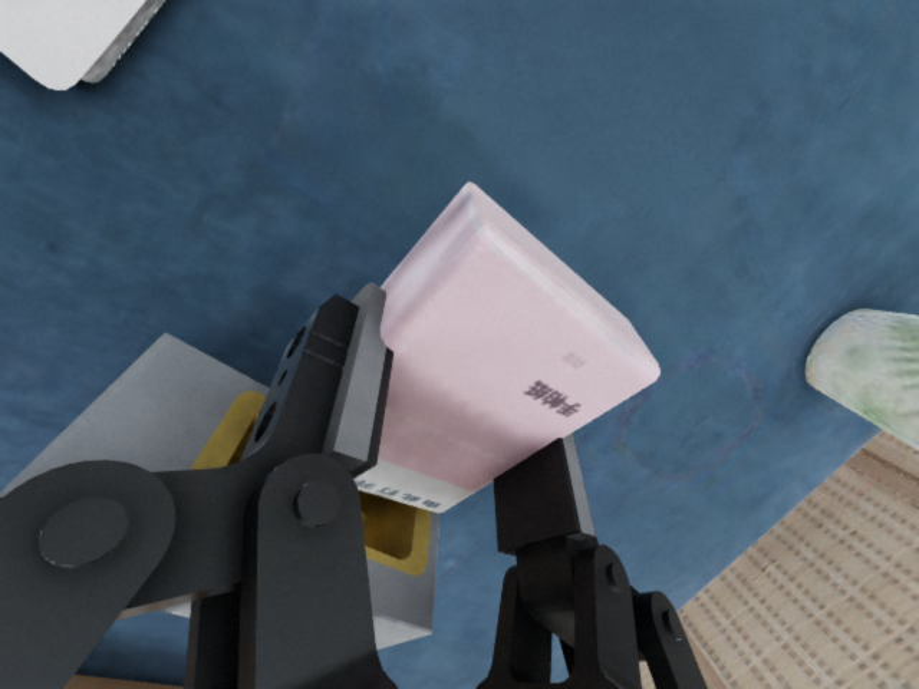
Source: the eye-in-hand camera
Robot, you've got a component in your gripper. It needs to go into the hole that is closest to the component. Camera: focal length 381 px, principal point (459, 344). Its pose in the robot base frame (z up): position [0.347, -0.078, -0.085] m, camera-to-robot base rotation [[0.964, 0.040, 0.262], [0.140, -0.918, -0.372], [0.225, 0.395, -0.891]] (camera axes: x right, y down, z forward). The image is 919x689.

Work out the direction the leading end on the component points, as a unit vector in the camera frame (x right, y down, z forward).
[-0.65, 0.61, 0.46]

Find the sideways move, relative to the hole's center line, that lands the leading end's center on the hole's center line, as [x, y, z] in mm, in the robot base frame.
[-4.4, 0.1, 6.3]

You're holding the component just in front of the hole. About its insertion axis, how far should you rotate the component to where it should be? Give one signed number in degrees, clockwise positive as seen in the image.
+6.8°

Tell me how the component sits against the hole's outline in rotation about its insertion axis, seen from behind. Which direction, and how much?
Counterclockwise, 6.8 degrees

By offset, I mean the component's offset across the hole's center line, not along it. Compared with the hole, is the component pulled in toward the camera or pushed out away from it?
Pushed out

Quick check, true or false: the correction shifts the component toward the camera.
True

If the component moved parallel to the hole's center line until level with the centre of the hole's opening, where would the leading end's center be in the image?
(354, 469)

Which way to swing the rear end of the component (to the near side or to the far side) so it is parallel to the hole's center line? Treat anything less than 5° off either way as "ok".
ok

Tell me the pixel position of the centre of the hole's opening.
(337, 485)

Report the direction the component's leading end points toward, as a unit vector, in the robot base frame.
[-0.49, -0.82, -0.31]

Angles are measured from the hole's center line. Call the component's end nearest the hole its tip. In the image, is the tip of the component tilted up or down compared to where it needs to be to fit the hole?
down

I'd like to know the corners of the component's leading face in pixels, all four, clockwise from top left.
(289, 399), (436, 455), (439, 516), (268, 467)

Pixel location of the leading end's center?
(367, 460)

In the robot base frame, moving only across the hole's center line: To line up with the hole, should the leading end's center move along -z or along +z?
+z

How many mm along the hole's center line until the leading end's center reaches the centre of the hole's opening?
6.5 mm
